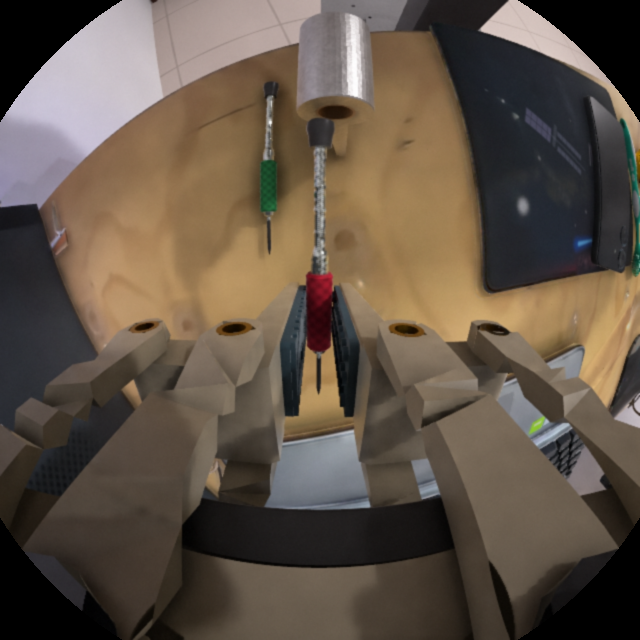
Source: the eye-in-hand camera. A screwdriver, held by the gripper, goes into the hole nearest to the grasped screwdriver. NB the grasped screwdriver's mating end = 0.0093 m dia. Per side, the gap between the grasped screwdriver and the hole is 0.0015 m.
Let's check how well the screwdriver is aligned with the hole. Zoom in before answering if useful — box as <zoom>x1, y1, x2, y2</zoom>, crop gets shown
<zoom>220, 40, 380, 200</zoom>
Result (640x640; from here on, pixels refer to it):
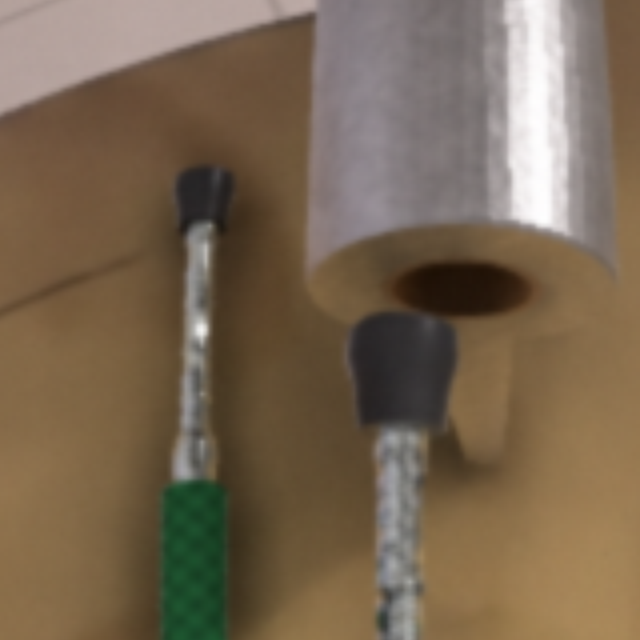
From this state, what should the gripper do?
Tilt the screwdriver's tail end 3.6° toward the viewer, pivoting on its leading end. Move the screwdriver 5 mm to the right and 4 mm away from the viewer. Then guide it straight in.
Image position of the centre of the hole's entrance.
(462, 290)
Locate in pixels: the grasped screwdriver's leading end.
(402, 324)
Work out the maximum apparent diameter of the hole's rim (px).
140 px
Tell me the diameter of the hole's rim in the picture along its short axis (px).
54 px
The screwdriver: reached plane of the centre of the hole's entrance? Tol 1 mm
No
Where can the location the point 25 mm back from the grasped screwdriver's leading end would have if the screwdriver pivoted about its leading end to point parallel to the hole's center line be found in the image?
(400, 597)
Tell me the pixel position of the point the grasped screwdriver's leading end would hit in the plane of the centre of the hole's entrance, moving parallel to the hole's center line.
(403, 270)
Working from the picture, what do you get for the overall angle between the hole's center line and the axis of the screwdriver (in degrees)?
3.6°
